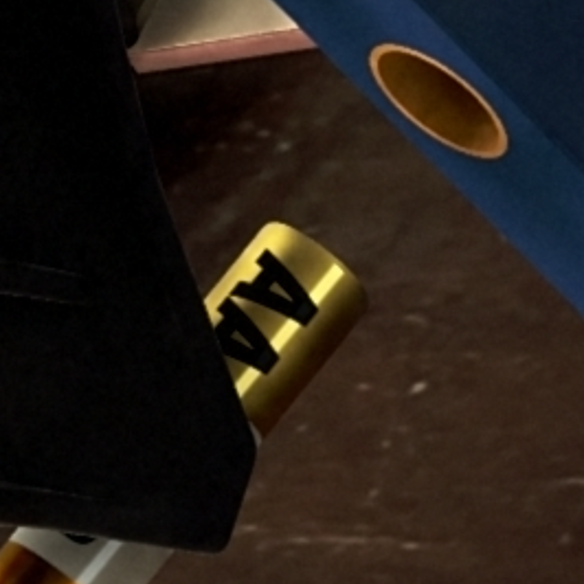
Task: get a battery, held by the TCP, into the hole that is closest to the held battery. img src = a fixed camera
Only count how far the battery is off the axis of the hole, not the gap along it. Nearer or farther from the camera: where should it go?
farther

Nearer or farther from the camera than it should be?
nearer

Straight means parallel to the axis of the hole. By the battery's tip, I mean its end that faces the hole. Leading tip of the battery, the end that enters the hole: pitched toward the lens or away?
Toward the lens

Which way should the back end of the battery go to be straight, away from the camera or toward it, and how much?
Toward the camera, 7 degrees.

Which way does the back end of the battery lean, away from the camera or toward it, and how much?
Away from the camera, 7 degrees.
